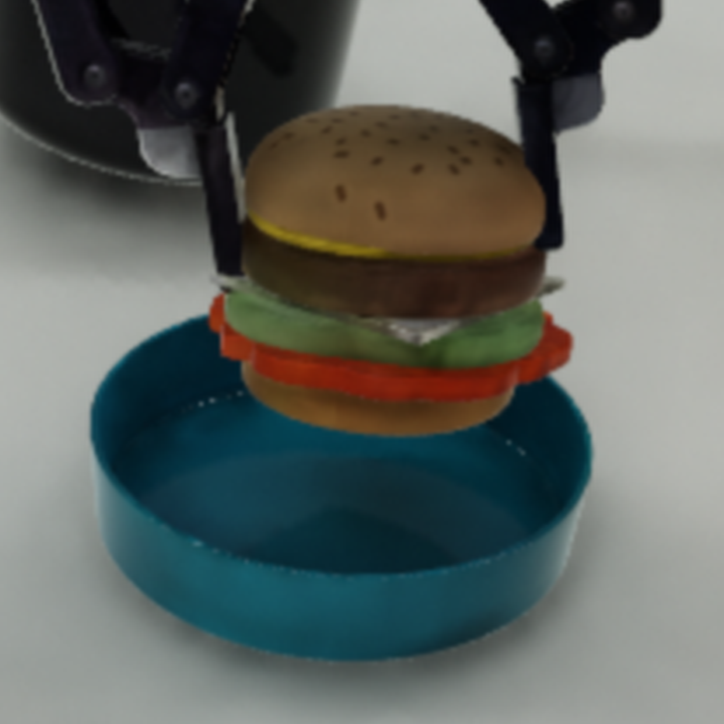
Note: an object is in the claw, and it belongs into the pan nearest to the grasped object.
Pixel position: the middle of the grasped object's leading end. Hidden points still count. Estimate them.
(376, 392)
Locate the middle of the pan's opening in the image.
(346, 427)
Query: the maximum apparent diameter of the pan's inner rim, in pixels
490
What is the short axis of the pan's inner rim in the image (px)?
268
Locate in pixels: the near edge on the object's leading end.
(372, 439)
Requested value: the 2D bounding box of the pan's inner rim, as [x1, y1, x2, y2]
[96, 303, 584, 576]
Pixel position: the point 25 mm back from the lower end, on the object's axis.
(385, 288)
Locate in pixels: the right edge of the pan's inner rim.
(588, 451)
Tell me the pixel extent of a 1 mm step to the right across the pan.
4.4
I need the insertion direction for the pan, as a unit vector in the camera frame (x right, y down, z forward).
[-0.15, 0.85, 0.51]
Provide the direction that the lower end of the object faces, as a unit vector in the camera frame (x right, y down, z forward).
[-0.12, 0.94, 0.32]
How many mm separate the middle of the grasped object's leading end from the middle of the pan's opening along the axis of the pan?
8.8 mm
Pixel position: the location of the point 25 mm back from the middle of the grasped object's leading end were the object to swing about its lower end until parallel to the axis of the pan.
(386, 298)
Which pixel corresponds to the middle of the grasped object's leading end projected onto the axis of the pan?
(349, 395)
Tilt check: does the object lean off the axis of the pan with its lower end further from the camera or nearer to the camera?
Nearer
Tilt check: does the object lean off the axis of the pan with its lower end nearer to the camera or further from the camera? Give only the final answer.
Nearer
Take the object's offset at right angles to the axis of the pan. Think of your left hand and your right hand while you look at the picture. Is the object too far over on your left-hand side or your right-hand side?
It's too far over on the right-hand side.
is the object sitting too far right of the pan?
yes
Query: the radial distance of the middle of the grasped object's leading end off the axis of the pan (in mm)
6.4
